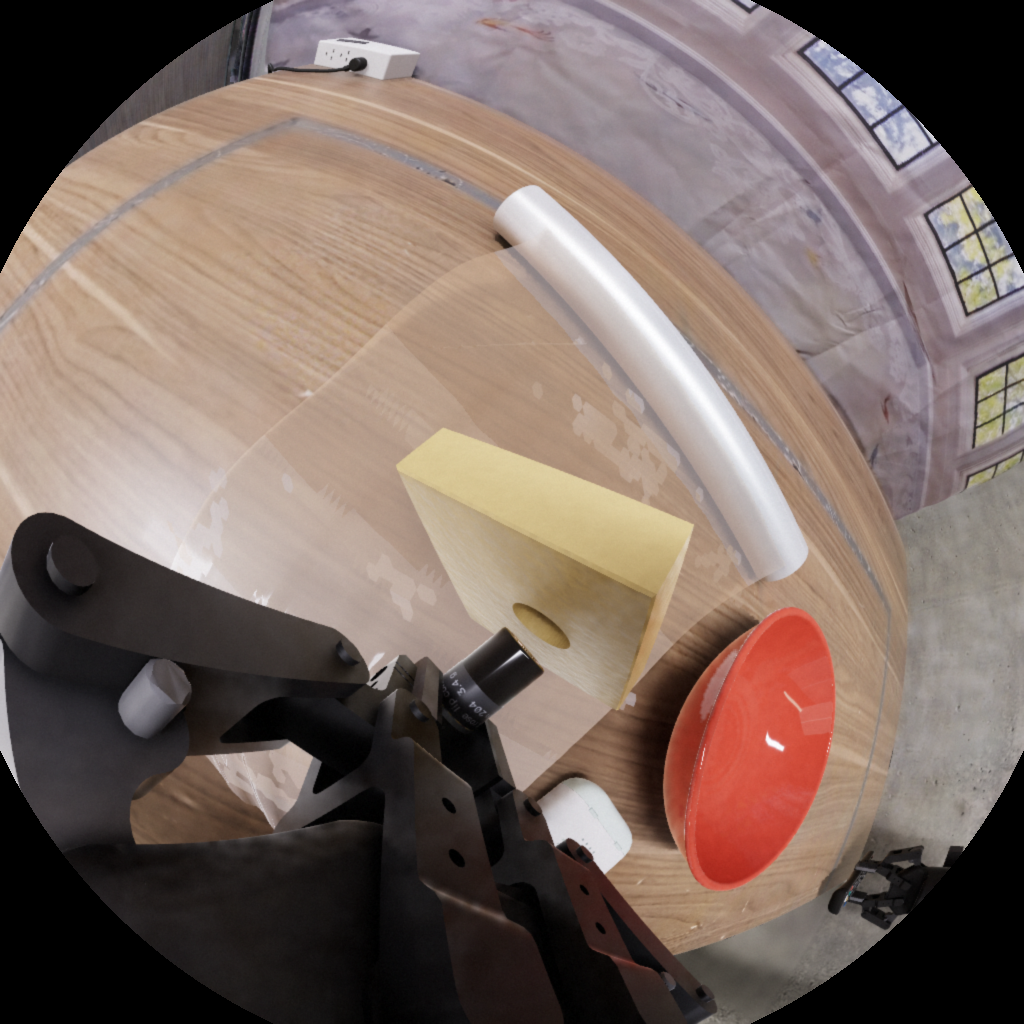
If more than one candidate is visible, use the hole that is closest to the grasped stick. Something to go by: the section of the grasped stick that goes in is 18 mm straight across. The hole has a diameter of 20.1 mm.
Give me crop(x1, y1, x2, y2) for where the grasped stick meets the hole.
crop(410, 520, 650, 760)
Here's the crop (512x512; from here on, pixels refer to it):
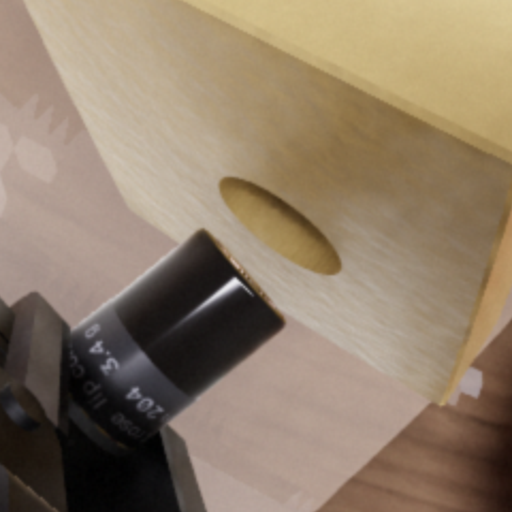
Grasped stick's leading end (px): [247, 273]
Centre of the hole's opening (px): [278, 227]
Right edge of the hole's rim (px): [338, 273]
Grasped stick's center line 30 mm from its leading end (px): [80, 407]
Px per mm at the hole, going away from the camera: 2.3
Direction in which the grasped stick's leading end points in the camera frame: [0.76, -0.63, 0.17]
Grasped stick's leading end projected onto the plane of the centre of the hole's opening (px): [274, 239]
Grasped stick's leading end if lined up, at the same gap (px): [249, 263]
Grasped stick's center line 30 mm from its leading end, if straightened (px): [104, 443]
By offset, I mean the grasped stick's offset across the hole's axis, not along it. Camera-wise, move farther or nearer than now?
Nearer
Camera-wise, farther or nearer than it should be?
Farther
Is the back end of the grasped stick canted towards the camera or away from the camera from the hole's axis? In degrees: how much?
Away, 16°
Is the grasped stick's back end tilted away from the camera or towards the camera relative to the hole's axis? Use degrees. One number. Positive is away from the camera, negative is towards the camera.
16
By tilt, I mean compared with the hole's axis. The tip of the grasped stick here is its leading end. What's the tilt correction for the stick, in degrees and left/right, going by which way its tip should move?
11° left
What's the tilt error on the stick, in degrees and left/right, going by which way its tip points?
11° right
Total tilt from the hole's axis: 19°
